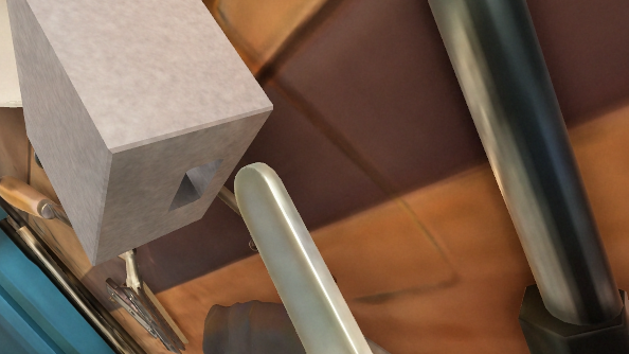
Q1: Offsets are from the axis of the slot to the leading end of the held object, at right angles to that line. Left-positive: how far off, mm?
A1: -11.0 mm
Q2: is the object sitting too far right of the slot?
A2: yes
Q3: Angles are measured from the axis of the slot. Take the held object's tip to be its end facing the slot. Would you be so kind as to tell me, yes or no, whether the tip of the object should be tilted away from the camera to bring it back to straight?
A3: Yes
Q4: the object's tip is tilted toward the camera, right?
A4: yes
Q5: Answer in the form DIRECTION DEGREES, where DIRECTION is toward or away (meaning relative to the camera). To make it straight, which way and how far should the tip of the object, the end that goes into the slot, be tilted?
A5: away 2
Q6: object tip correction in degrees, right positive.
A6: -5
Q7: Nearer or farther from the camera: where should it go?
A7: farther
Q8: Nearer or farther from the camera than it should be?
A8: nearer
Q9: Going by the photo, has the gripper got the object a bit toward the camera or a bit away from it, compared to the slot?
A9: A bit toward the camera, 14.3 mm.
